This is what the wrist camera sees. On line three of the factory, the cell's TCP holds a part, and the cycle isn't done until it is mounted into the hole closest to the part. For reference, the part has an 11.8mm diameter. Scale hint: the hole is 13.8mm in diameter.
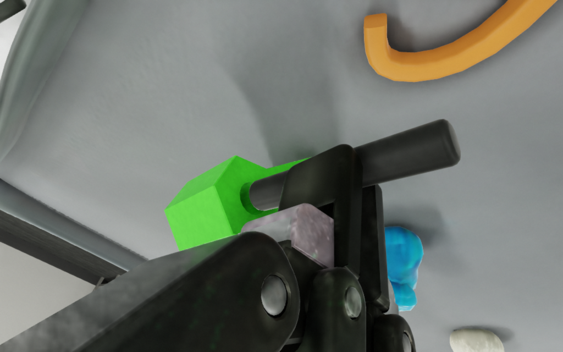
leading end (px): (258, 196)
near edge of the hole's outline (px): (241, 203)
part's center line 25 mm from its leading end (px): (310, 181)
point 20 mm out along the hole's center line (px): (289, 183)
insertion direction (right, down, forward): [-0.73, 0.31, 0.61]
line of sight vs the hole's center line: 46 deg
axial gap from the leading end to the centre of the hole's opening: 6.9 mm
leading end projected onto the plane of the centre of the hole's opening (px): (246, 200)

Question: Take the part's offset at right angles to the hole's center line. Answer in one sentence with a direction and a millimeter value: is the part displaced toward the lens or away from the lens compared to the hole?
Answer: It is displaced 4.2 mm toward the lens.

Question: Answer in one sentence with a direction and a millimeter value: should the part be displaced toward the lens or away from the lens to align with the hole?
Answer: It should be displaced 4.2 mm away from the lens.

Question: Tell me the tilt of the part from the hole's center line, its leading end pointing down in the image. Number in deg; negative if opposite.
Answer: -4

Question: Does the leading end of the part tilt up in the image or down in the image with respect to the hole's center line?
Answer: up

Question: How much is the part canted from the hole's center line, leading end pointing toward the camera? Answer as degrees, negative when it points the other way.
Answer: -1

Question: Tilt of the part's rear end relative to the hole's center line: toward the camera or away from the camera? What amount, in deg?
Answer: toward, 1 deg
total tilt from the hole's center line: 4 deg
